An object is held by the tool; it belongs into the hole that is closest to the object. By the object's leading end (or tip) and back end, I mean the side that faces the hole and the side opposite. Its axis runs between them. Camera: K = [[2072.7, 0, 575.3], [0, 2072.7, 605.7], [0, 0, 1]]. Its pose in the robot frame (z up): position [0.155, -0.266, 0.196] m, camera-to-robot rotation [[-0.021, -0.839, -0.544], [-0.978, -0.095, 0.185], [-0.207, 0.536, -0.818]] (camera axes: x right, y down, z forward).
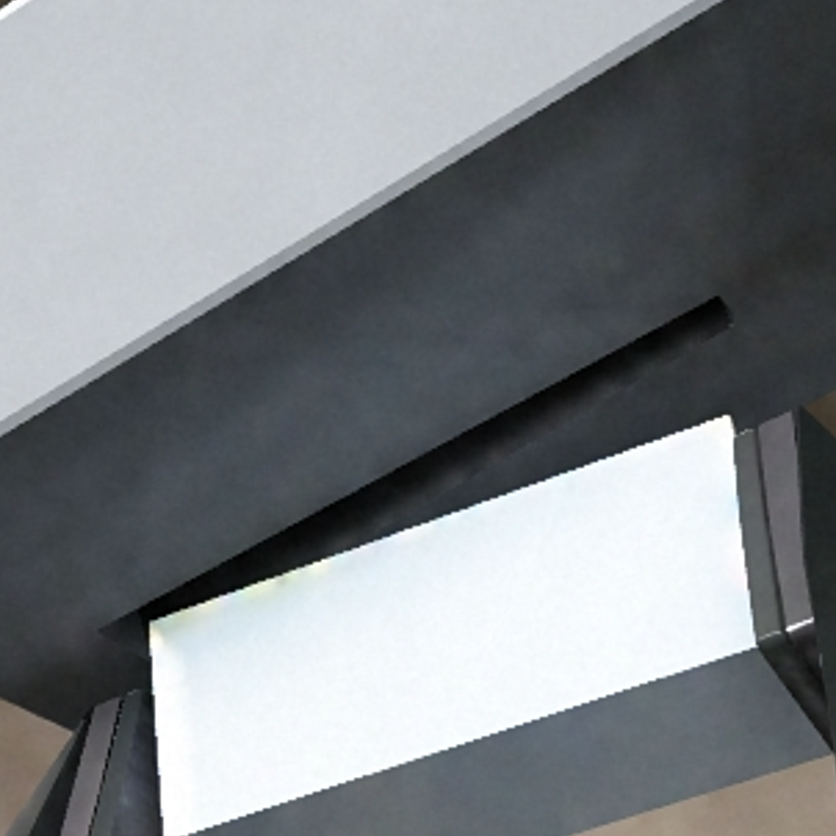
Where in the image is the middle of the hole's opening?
x=409, y=480

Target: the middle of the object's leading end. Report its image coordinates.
x=427, y=523

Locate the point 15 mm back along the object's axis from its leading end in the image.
x=445, y=706

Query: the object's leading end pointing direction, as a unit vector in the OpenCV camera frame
[-0.12, -0.85, 0.51]

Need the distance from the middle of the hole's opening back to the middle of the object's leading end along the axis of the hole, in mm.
5.1 mm

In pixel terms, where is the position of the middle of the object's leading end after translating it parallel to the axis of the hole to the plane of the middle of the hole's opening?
x=408, y=468

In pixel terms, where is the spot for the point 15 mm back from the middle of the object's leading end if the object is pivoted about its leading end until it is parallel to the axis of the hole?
x=488, y=698

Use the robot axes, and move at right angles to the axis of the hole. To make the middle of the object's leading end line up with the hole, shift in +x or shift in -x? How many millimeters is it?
-x, 1.4 mm

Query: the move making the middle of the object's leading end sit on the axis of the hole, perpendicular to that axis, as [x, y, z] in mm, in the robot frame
[-1.4, 0.2, -0.7]

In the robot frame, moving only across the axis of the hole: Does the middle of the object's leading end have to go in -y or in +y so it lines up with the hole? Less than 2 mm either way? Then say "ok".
ok

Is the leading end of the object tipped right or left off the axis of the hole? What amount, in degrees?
Right, 11°

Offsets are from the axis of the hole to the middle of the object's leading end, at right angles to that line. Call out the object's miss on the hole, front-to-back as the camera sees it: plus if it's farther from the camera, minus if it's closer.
-1.5 mm

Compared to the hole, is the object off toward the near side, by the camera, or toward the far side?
Toward the near side, 1.5 mm.

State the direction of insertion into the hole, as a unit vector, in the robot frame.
[0.44, 0.47, -0.77]

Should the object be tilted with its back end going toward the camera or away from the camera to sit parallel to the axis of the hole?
Away

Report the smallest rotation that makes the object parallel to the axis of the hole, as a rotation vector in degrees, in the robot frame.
[10, -2, 5]

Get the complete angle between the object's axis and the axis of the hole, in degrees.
11°
